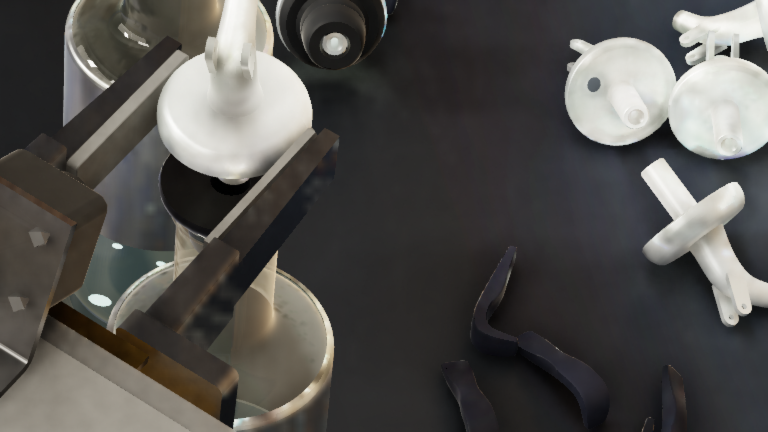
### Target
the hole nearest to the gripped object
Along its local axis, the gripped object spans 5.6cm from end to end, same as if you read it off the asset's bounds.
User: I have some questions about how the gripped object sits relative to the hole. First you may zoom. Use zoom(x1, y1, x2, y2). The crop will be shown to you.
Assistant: zoom(160, 70, 320, 230)
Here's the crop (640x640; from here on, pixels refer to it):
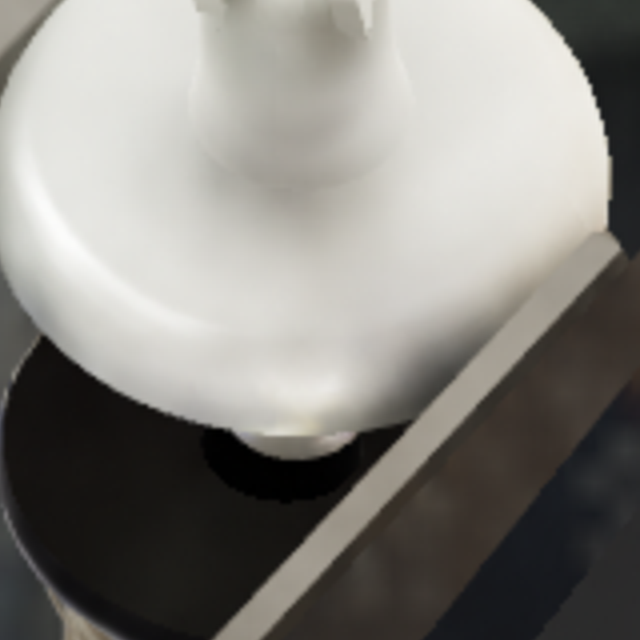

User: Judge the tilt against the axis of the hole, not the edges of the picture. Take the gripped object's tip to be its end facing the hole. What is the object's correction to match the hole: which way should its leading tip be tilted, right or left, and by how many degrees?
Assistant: Left, 2 degrees

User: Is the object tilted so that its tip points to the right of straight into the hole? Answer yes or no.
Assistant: yes

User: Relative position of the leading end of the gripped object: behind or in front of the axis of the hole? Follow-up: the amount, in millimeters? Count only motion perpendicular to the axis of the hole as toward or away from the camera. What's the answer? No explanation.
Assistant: in front, 0.2 mm

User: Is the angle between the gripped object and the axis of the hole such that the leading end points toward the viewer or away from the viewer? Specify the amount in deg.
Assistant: away, 5 degrees
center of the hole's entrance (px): (282, 443)
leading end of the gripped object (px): (295, 407)
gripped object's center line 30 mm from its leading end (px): (299, 71)
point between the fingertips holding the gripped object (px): (352, 158)
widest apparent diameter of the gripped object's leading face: 147 px
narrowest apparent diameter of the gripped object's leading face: 114 px
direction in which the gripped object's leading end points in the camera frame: [-0.05, 0.61, 0.79]
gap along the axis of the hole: 3.3 mm
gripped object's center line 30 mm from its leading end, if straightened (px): (320, 37)
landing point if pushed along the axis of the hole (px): (293, 447)
